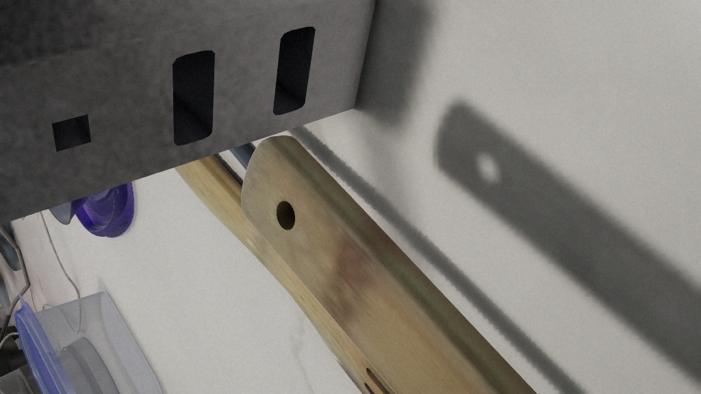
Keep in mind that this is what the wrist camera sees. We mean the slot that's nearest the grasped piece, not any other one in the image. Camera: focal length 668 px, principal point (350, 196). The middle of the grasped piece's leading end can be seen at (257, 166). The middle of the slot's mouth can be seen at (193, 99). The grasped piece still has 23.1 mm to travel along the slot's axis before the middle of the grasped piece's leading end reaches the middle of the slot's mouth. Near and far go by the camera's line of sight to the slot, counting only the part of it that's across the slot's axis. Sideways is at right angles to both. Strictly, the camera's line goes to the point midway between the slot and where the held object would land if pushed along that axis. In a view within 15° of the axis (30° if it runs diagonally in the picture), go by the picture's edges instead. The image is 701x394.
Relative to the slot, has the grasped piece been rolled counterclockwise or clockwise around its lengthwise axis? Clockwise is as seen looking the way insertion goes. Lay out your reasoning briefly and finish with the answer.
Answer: Across its leading end, its midline runs from (248, 193) to (266, 138)
Matched to the slot, that would run from (254, 192) to (259, 139)
So it's rolled about 13° clockwise
Final answer: clockwise
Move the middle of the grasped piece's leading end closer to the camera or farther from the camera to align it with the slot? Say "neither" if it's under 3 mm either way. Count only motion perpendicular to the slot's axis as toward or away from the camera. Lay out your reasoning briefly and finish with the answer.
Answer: Leading end at (257, 166), slot at (193, 99)
Gap along the axis ≈ 23.1 mm
Pushed straight in, it lands at (211, 118)
Its miss has a component of 26.1 px farther from the camera
Scale that way ≈ 2.66 px/mm
Offset = 26.1 / 2.66 = 9.8 mm
Final answer: closer
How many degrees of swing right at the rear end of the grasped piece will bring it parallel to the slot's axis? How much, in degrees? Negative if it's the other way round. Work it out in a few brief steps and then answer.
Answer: Leading end at (257, 166)
50 mm back along its center line: (377, 299)
If it were straight, that would be at (379, 297)
The difference has a component of 2.6 px left
At about 4.52 px/mm, that's 2.6 / 4.52 = 0.6 mm
Its rear end leans asin(0.6 / 50) = 1° that way, so its leading end points right
Final answer: 1
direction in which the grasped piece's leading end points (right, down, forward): [-0.61, -0.61, 0.51]
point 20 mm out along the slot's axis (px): (233, 142)
